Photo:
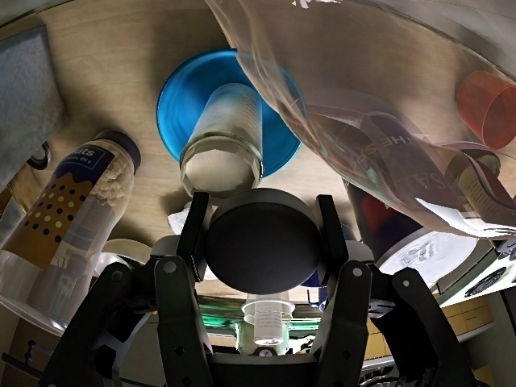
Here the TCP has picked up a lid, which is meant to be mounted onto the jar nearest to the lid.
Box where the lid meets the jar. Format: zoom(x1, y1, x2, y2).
zoom(110, 20, 380, 290)
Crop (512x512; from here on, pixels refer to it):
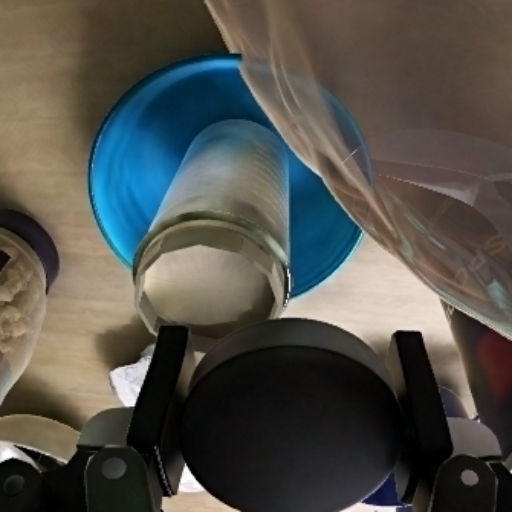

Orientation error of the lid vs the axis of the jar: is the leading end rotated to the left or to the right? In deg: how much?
right, 2°

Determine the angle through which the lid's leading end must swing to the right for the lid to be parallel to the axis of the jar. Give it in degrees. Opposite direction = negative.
-2

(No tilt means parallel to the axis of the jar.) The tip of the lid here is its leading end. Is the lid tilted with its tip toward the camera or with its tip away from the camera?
It's tilted 18° with its tip away from the camera.

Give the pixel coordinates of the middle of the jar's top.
(206, 305)

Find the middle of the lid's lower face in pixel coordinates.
(291, 413)

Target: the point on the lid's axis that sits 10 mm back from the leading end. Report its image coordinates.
(291, 440)

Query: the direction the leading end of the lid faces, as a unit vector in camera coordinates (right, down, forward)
[0.01, -0.43, 0.91]

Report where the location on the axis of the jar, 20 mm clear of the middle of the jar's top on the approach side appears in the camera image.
(196, 355)

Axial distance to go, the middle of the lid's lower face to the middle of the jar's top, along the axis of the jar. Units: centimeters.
3.6 cm

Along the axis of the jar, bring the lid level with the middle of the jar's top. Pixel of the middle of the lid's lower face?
(290, 314)
